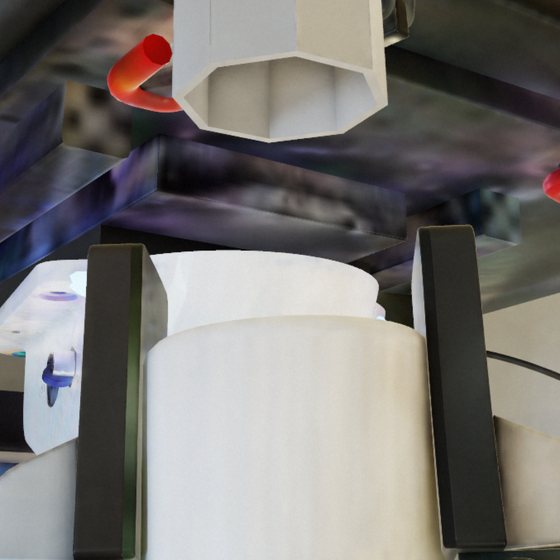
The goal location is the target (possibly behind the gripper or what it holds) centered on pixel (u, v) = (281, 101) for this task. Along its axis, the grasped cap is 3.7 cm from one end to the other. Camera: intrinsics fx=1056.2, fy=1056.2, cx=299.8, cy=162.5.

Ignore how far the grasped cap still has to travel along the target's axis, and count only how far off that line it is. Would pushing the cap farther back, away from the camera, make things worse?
No
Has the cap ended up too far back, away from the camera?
No
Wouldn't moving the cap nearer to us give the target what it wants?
No
